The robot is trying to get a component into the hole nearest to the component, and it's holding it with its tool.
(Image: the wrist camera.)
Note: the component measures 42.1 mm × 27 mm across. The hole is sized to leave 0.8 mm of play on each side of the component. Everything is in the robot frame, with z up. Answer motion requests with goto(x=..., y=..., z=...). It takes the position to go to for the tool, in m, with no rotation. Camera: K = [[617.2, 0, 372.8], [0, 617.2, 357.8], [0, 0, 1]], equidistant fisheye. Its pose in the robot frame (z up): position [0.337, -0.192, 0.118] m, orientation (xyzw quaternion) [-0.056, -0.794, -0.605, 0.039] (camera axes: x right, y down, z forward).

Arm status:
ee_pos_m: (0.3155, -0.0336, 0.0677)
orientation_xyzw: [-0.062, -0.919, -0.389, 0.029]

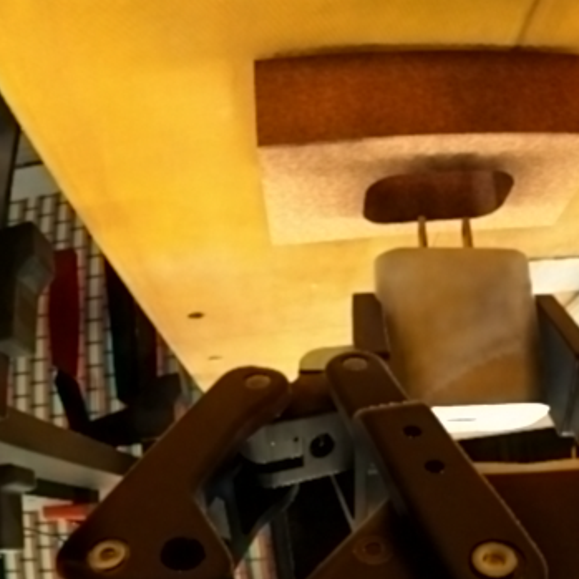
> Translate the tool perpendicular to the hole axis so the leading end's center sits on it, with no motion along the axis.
goto(x=0.3155, y=-0.0321, z=0.0677)
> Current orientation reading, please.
[-0.062, -0.919, -0.389, 0.029]
